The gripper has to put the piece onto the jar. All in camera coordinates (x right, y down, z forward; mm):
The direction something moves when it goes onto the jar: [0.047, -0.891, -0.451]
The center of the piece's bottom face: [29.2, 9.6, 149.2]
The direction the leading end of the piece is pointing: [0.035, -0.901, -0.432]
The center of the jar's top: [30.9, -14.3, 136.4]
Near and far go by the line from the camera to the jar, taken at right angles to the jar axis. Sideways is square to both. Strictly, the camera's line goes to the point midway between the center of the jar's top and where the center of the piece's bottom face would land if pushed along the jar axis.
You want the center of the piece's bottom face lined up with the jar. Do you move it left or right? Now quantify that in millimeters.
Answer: right, 0.6 mm
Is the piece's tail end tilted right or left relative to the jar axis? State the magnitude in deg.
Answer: right, 1°
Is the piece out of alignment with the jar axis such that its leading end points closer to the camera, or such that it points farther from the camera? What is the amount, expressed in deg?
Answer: farther, 1°
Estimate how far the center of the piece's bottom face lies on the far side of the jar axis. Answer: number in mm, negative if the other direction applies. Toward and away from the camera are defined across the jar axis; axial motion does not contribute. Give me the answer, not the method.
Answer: 0.5
